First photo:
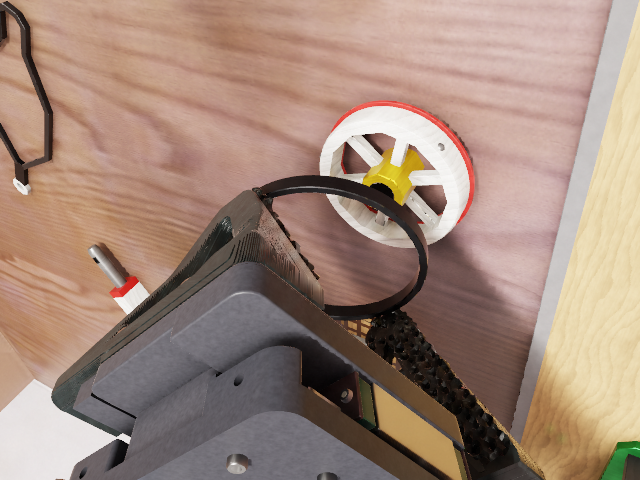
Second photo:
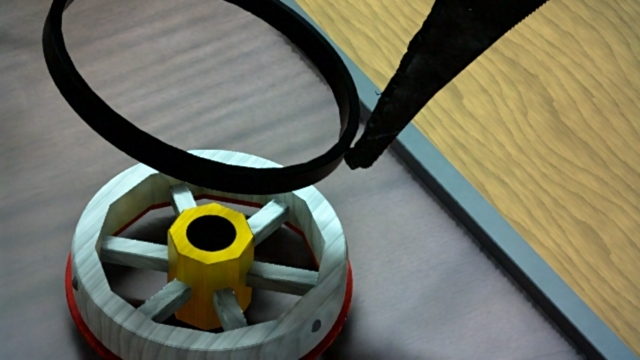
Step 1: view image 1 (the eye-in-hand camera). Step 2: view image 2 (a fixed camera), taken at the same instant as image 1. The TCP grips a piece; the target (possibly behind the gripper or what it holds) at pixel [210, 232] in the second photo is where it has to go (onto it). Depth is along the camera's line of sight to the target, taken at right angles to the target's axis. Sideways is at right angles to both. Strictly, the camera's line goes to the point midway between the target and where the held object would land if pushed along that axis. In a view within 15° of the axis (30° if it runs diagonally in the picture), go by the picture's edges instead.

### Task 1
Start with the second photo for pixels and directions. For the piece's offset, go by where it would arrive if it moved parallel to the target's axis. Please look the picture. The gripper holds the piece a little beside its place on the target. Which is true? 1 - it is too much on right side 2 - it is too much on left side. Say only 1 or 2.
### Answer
2
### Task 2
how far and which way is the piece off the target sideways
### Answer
3.6 mm left
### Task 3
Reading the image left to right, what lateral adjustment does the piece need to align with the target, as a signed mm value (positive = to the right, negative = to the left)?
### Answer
+3.6 mm
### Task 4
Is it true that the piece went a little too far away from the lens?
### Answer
Yes
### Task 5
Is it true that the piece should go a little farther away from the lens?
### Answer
No
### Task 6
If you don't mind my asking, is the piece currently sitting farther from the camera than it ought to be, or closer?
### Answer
farther
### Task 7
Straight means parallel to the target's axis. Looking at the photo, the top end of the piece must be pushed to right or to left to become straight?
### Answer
left
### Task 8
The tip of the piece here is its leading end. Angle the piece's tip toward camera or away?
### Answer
away
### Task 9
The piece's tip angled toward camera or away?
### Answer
toward
